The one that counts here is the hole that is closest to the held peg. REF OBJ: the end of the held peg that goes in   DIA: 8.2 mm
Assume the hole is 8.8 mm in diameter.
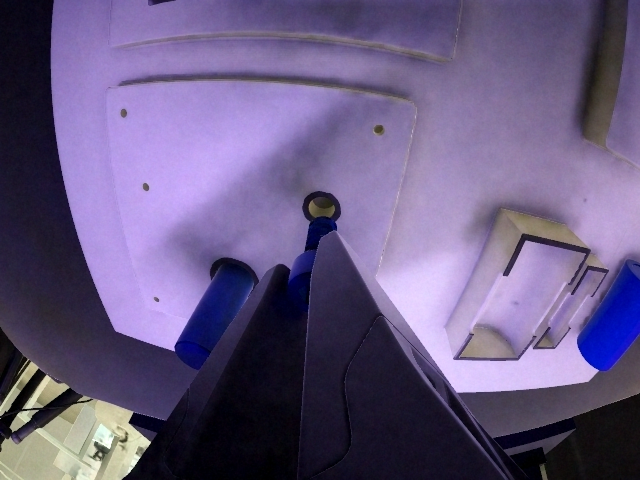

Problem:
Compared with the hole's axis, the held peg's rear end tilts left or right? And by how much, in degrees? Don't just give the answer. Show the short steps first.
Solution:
Leading end at (322, 227)
10 mm back along its center line: (321, 246)
If it were straight, that would be at (319, 245)
The difference has a component of 1.6 px right
At about 3.79 px/mm, that's 1.6 / 3.79 = 0.4 mm
Its rear end leans asin(0.4 / 10) = 2° that way, so its leading end points left
Answer: Right, 2 degrees
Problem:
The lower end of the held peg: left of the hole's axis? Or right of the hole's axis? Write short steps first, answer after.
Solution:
Leading end at (322, 227), hole at (321, 209)
Gap along the axis ≈ 13.4 mm
Pushed straight in, it lands at (326, 208)
Its miss has a component of 4.8 px right
Scale that way ≈ 3.01 px/mm
Offset = 4.8 / 3.01 = 1.6 mm
Answer: Right
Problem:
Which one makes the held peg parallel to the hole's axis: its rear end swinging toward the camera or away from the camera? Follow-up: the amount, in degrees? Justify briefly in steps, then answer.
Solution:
Leading end at (322, 227)
10 mm back along its center line: (321, 246)
If it were straight, that would be at (319, 245)
The difference has a component of 0.7 px away from the camera
At about 3.19 px/mm, that's 0.7 / 3.19 = 0.2 mm
Its rear end leans asin(0.2 / 10) = 1° that way, so its leading end points toward the camera
Answer: Toward, 1 degree
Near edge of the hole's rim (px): (323, 197)
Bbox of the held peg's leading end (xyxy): [308, 215, 337, 239]
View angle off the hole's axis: 26 degrees
